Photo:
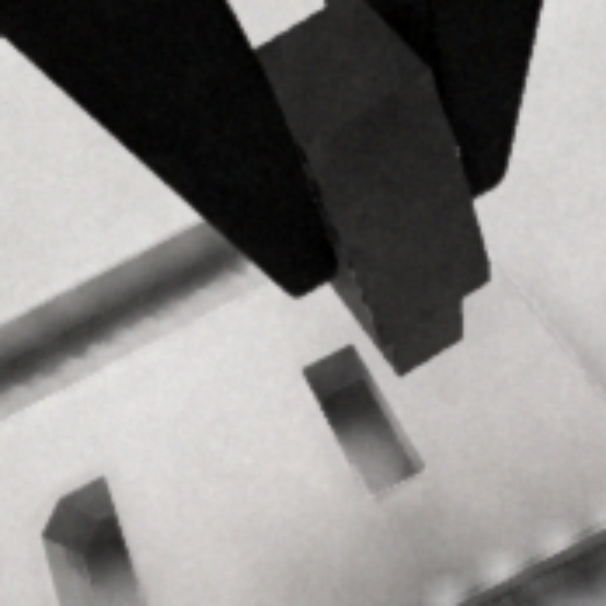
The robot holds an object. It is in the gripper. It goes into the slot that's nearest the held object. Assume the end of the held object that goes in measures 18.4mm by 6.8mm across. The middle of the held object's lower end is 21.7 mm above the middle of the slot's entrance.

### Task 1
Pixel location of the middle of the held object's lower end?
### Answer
(376,288)
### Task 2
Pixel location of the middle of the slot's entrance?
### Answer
(359,416)
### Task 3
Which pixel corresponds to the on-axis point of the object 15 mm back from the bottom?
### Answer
(353,181)
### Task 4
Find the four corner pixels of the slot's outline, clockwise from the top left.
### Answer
(300,369), (352,342), (426,469), (368,499)
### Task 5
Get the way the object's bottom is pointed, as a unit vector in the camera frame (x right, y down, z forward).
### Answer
[0.22, 0.41, 0.89]
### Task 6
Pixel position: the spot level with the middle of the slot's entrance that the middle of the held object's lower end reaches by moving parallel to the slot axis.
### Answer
(398,388)
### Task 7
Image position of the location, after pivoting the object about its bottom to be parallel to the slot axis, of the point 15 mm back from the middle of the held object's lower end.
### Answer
(351,178)
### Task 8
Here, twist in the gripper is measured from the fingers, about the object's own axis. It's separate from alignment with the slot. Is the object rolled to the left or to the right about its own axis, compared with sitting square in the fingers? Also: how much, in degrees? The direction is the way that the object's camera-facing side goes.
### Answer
2 deg right
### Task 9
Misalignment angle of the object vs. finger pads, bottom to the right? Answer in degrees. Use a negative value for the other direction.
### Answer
0
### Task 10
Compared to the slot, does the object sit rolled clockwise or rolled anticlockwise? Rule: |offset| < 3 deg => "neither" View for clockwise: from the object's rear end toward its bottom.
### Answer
anticlockwise
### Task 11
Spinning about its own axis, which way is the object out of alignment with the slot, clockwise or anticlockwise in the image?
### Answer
It's out anticlockwise.
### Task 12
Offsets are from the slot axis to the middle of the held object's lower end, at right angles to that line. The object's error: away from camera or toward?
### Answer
Away from the camera.
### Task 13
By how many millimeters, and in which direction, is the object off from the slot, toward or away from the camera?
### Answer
2 mm away from the camera
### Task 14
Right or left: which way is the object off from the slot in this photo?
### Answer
It's off to the right.
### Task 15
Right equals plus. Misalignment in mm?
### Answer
5 mm
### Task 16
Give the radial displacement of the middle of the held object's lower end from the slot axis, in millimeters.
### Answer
6
